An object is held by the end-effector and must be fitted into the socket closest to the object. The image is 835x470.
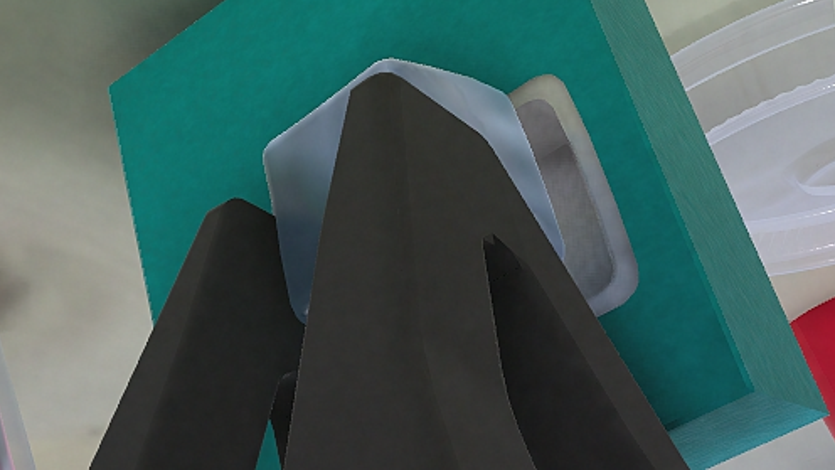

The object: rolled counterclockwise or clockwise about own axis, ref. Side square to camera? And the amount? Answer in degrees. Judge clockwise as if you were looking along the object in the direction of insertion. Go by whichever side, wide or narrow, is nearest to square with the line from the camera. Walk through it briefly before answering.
Across its leading end, its midline runs from (449, 136) to (499, 306)
Square to the camera, that would run from (494, 125) to (453, 312)
So it's rolled about 36° counterclockwise
Answer: counterclockwise, 36 deg
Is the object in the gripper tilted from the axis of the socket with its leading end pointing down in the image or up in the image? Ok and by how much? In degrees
up, 6 deg
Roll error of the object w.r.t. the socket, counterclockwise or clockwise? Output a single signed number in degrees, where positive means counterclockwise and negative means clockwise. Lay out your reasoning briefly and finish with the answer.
Across its leading end, its midline runs from (449, 136) to (499, 306)
Matched to the socket, that would run from (445, 138) to (503, 304)
So it's rolled about 3° clockwise
Answer: -3
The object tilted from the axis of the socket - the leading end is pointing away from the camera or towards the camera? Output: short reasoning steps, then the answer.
Leading end at (473, 218)
10 mm back along its center line: (401, 202)
If it were straight, that would be at (411, 193)
The difference has a component of 6.7 px away from the camera
At about 9.03 px/mm, that's 6.7 / 9.03 = 0.7 mm
Its rear end leans asin(0.7 / 10) = 4° that way, so its leading end points towards the camera
Answer: towards
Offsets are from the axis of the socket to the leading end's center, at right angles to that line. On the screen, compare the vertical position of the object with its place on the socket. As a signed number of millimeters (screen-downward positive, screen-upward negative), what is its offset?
-0.6 mm
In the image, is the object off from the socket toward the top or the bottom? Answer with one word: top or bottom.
top
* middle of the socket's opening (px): (492, 233)
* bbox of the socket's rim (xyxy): [379, 88, 623, 379]
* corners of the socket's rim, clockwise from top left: (379, 193), (549, 88), (623, 280), (434, 379)
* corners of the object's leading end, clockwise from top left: (382, 180), (521, 89), (579, 263), (426, 346)
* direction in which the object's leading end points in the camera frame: [0.65, 0.17, 0.74]
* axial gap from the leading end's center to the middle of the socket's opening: 3.5 mm
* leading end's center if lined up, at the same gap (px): (472, 225)
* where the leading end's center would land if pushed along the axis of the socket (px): (493, 227)
